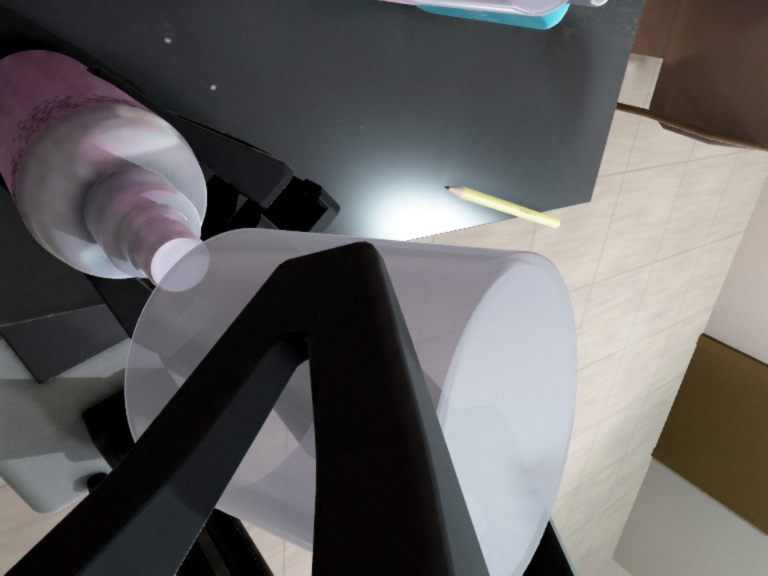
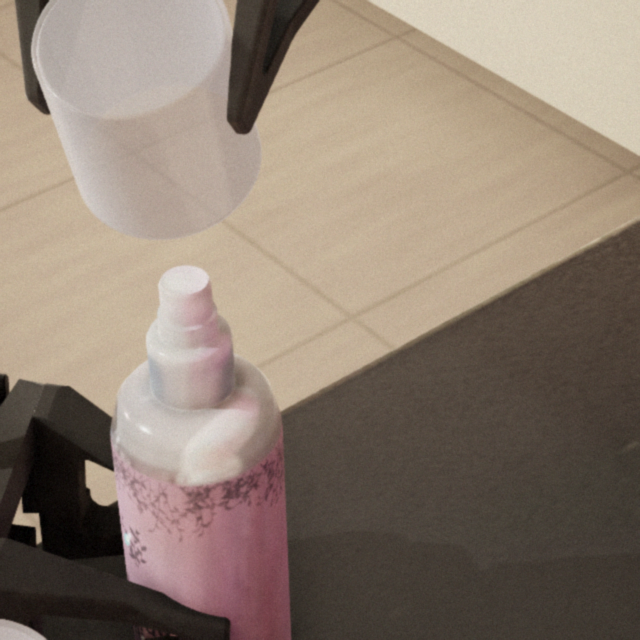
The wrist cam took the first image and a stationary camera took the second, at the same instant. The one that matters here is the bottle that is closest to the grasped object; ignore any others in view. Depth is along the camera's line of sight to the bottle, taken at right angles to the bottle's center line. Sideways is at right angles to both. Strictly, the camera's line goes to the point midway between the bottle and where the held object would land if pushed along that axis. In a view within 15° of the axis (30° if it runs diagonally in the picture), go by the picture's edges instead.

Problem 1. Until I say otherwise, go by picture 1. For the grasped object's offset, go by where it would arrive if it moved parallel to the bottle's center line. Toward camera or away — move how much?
2.6 mm toward the camera.
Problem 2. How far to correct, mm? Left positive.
-2.6 mm
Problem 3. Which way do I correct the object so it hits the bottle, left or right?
right
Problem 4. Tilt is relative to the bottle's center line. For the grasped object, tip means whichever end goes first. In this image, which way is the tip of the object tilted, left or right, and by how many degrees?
Left, 22.6 degrees
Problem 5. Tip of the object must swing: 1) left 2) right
2
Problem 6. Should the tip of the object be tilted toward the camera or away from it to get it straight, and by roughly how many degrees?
Toward the camera, 3.7°
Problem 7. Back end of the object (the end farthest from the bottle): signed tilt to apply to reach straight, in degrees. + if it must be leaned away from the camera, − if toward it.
3.7°
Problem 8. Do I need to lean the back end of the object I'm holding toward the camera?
No.
